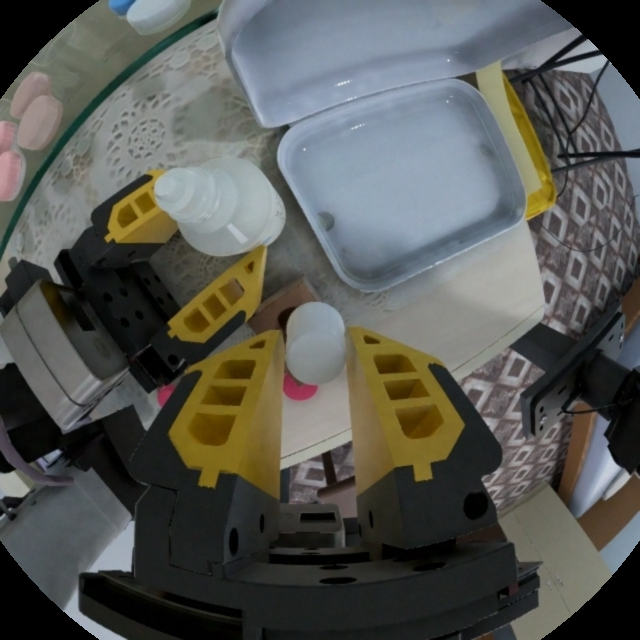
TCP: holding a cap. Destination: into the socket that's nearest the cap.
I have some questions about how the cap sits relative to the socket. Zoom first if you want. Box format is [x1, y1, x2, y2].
[250, 250, 410, 410]
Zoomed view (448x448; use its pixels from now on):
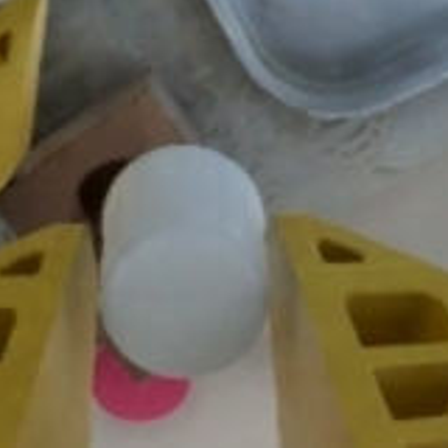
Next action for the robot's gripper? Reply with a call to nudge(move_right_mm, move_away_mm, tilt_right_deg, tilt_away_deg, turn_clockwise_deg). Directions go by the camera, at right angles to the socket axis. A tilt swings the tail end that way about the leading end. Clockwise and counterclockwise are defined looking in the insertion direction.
nudge(-9.7, 13.8, 1, 1, 0)
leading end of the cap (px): (183, 223)
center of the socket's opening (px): (129, 216)
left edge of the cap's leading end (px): (102, 220)
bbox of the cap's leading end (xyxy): [102, 144, 263, 296]
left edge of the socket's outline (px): (69, 214)
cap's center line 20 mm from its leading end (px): (184, 274)
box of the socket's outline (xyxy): [69, 158, 189, 271]
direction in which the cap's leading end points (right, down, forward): [-0.02, -0.29, 0.96]
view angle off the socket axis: 19.6 degrees
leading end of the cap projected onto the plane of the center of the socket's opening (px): (177, 155)
